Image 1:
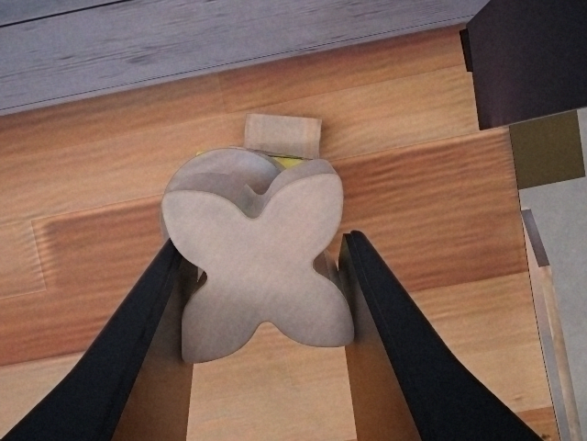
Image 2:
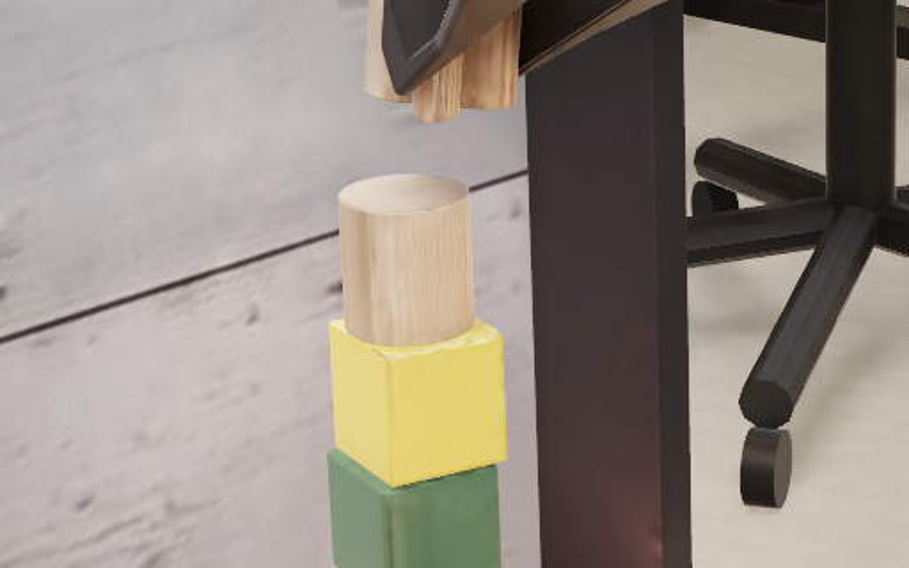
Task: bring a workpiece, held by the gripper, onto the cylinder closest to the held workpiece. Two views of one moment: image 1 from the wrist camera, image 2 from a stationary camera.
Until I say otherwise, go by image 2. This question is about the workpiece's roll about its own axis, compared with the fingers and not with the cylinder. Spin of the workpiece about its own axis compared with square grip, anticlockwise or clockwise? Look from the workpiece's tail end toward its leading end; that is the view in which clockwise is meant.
anticlockwise

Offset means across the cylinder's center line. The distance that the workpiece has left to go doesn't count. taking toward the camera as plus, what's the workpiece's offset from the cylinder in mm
-3.6 mm

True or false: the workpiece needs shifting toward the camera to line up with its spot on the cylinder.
True

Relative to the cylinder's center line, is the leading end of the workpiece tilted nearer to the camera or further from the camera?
further

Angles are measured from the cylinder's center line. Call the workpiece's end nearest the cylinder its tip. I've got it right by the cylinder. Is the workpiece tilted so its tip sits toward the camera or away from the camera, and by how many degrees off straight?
Tip away from the camera, 3°
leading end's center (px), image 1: [265, 236]
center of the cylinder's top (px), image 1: [228, 218]
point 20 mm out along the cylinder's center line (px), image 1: [211, 227]
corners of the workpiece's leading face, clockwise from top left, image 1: [184, 174], [329, 157], [344, 295], [204, 311]
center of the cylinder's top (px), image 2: [403, 192]
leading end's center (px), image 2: [440, 99]
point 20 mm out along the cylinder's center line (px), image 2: [399, 102]
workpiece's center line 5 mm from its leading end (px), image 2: [441, 77]
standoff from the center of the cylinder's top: 19.3 mm
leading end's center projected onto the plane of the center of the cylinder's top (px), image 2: [443, 186]
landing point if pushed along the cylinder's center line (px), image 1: [274, 225]

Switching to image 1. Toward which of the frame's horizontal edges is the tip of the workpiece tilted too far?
Toward the top edge

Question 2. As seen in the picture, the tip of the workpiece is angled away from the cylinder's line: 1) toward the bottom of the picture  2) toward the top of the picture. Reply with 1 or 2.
2
